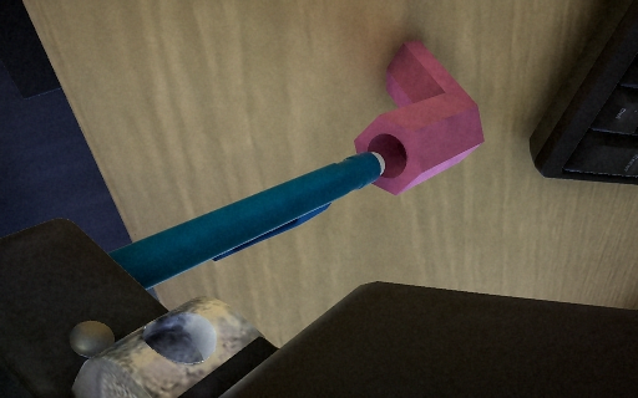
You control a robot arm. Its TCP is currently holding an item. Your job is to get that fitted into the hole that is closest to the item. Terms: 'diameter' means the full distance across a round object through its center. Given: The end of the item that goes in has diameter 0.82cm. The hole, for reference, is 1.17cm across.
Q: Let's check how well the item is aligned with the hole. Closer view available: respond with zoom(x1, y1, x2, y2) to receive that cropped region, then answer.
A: zoom(310, 90, 440, 220)
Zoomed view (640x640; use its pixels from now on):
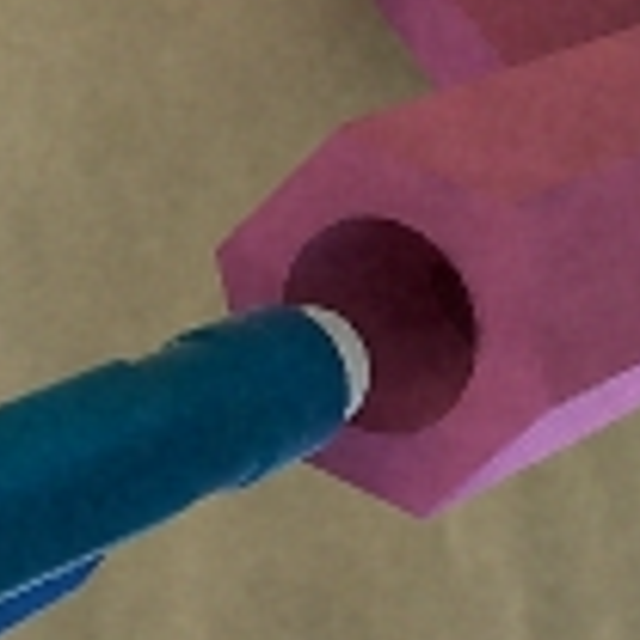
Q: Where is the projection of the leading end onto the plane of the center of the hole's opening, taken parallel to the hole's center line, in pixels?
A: (343, 353)
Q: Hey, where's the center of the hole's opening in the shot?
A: (377, 326)
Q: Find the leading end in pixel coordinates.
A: (322, 363)
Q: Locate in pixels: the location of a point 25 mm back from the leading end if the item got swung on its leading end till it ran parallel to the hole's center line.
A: (32, 488)
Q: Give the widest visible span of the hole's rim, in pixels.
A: 224 px
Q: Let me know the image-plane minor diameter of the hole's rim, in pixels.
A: 188 px
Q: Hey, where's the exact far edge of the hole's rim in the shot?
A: (292, 363)
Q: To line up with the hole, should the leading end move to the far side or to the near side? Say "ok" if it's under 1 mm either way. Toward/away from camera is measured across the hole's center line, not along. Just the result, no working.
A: near side
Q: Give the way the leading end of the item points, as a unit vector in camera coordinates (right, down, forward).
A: [0.59, -0.27, 0.76]
